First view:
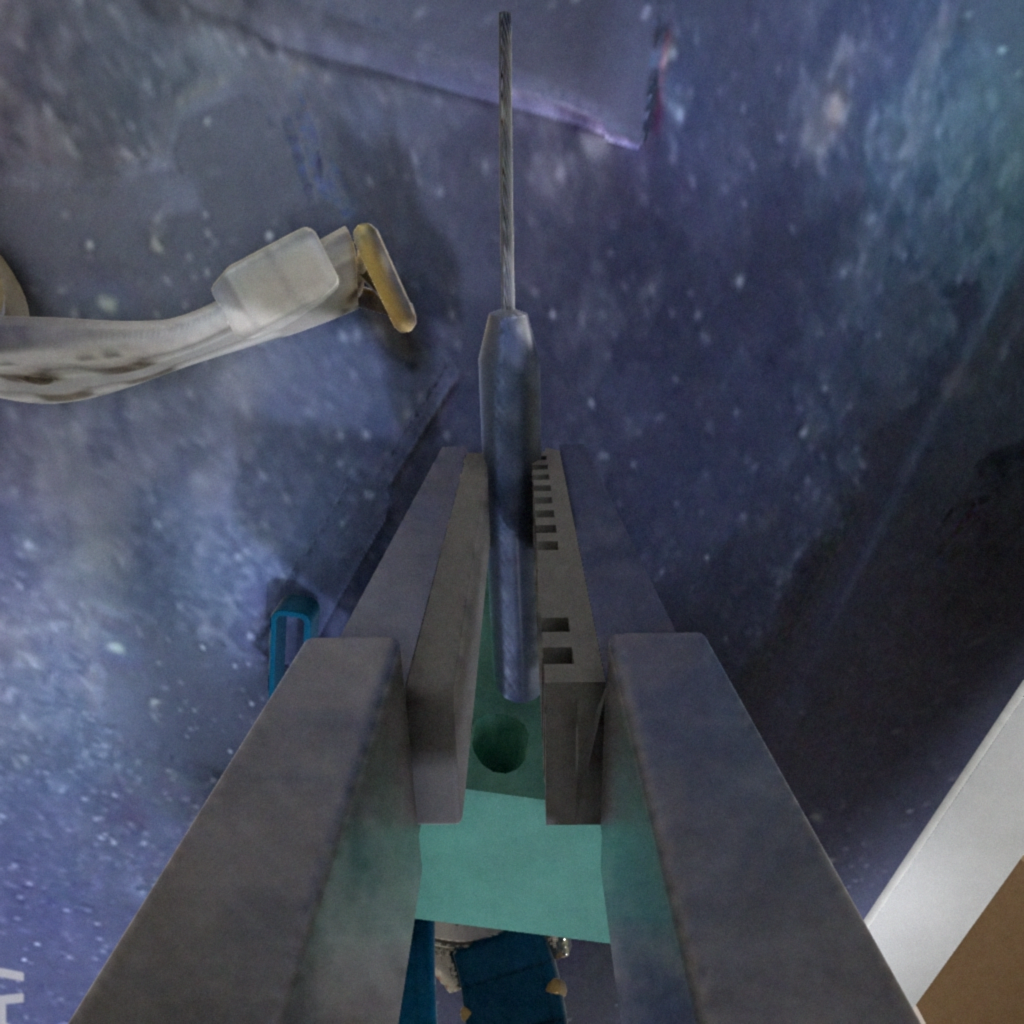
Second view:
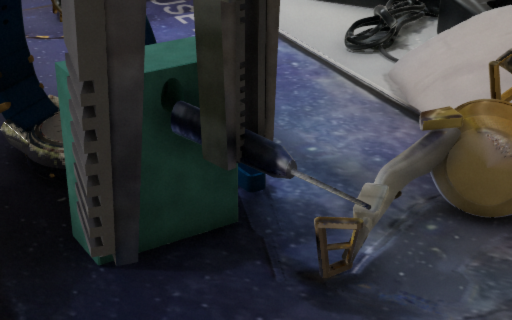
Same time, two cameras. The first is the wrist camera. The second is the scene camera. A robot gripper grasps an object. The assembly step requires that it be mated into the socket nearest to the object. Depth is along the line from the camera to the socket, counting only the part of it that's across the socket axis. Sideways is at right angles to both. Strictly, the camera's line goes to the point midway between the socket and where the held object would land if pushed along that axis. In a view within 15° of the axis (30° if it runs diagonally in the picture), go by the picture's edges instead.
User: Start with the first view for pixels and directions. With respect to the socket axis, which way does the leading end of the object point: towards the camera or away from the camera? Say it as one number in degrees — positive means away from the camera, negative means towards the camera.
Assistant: 2
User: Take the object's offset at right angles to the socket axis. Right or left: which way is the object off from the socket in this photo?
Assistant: It's off to the right.
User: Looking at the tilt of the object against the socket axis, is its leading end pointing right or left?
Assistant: Right
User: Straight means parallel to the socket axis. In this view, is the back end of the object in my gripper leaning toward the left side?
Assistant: Yes
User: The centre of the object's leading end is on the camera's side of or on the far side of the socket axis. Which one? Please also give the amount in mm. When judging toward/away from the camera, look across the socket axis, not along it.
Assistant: 5 mm to the far side
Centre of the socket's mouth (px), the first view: (500, 741)
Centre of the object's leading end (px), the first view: (520, 680)
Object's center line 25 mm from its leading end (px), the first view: (516, 531)
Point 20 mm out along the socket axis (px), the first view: (523, 628)
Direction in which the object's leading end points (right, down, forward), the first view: [0.03, 0.93, 0.37]
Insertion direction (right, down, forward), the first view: [-0.17, 0.92, 0.36]
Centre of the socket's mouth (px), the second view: (172, 95)
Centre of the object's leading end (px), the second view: (178, 116)
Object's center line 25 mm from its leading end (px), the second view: (227, 138)
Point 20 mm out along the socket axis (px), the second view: (199, 114)
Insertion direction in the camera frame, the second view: [-0.54, -0.38, 0.75]
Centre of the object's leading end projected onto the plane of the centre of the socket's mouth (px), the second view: (168, 109)
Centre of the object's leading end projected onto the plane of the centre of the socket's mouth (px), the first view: (512, 721)
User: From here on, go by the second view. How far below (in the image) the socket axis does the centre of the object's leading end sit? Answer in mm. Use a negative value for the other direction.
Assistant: 5
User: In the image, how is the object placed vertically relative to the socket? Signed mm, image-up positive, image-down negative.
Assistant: -5 mm
